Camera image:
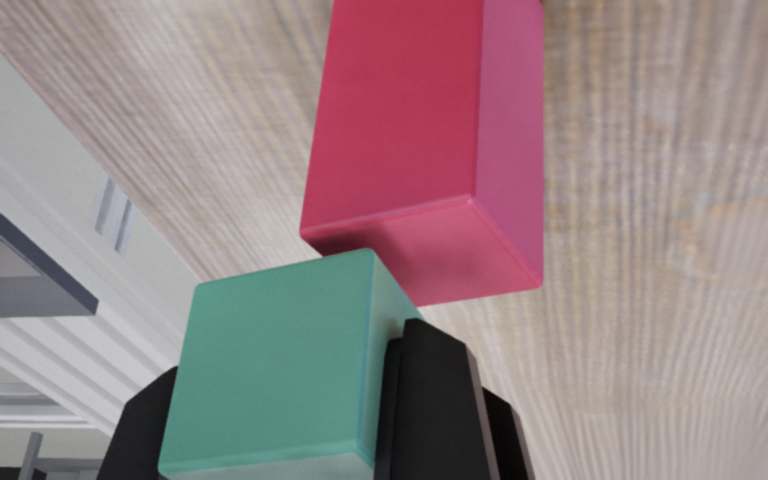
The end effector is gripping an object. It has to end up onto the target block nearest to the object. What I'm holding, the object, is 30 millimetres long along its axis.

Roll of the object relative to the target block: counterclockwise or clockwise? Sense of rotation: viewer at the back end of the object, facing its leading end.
Clockwise

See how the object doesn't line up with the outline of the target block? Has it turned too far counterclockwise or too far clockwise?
clockwise

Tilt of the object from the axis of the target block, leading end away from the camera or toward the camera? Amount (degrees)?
Away, 7°

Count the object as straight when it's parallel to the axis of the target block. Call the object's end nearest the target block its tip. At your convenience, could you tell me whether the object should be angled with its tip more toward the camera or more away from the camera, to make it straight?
Toward

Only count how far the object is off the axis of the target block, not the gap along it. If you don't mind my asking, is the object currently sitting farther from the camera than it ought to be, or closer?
farther

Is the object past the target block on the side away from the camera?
Yes

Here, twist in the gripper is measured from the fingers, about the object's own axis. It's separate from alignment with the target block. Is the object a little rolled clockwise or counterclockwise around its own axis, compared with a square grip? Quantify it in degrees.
Clockwise, 1°

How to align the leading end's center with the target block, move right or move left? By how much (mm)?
Right, 14.6 mm

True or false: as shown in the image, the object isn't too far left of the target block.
False

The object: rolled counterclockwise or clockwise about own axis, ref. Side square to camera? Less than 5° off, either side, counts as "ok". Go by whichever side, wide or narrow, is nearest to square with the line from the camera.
Counterclockwise

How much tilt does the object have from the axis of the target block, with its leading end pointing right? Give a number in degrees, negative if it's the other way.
-1
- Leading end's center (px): (324, 313)
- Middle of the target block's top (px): (424, 264)
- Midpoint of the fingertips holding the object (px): (325, 375)
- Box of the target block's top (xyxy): [294, 200, 546, 315]
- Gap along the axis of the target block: 7.8 mm
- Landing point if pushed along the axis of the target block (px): (330, 268)
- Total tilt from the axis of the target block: 7°
